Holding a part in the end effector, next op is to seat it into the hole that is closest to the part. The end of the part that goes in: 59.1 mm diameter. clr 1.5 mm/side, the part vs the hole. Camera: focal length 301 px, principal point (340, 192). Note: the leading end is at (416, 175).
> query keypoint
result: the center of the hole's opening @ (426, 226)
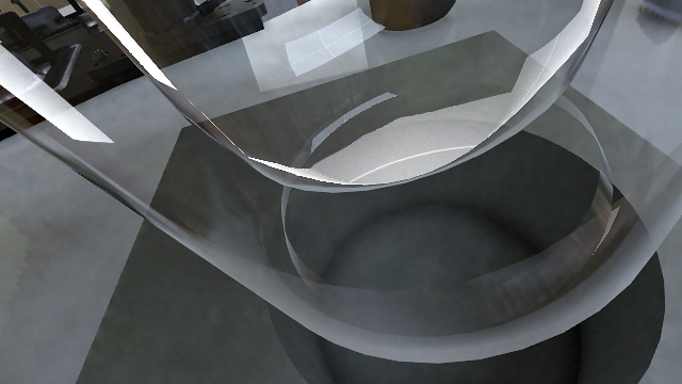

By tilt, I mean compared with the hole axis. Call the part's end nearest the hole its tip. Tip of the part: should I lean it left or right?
Left.
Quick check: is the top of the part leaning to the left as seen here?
Yes.
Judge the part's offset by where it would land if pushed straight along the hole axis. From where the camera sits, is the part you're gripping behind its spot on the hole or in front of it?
Behind
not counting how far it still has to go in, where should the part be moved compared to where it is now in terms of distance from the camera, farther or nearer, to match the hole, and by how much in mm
nearer, 5.2 mm
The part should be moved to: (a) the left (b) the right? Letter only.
b
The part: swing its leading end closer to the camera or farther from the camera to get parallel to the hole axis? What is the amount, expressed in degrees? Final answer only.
1° closer
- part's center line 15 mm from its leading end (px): (394, 103)
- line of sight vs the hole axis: 34°
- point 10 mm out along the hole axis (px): (423, 189)
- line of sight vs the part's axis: 43°
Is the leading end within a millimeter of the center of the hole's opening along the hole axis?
no
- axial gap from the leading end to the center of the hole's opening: 8.0 mm
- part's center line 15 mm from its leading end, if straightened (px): (408, 99)
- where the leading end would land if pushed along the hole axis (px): (419, 204)
